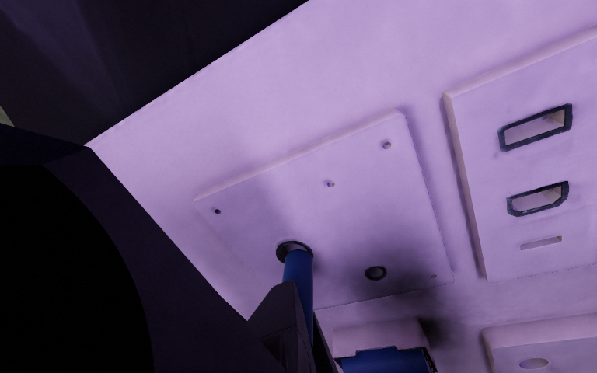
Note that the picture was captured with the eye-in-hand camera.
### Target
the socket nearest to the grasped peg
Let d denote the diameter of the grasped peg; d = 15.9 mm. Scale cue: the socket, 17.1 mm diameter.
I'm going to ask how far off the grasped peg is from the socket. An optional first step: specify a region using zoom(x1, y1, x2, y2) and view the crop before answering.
zoom(250, 190, 350, 290)
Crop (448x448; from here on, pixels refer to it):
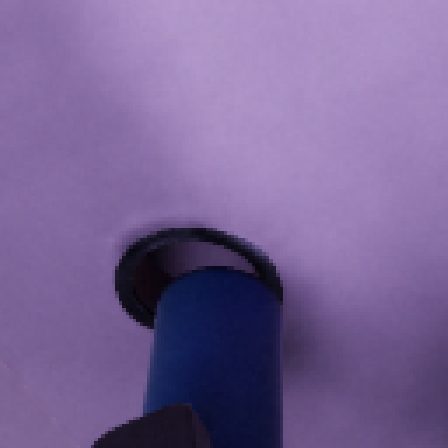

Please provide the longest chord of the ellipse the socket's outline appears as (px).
132

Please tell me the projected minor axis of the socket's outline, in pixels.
90

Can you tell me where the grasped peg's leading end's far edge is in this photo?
(213, 359)

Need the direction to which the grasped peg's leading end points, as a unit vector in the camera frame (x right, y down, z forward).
[0.05, -0.44, 0.90]

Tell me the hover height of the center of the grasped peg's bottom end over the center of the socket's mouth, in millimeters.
3.5

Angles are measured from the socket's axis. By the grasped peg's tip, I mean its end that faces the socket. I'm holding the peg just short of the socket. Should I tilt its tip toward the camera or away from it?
Toward the camera.

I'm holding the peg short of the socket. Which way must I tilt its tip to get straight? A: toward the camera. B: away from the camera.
A

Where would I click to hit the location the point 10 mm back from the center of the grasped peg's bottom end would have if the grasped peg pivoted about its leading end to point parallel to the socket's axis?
(212, 379)

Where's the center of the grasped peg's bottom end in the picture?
(220, 312)

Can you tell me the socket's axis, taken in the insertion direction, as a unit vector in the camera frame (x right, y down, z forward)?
[0.10, -0.55, 0.83]

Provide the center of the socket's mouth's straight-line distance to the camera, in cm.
15.2 cm

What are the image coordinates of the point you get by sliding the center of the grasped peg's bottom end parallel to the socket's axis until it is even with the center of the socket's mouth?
(222, 291)

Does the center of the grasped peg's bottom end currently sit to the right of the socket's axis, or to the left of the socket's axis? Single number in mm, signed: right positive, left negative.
3.3

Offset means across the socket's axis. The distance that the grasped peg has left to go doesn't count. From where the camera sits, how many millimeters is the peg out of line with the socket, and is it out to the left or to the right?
3.3 mm, to the right

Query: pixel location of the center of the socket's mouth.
(197, 287)
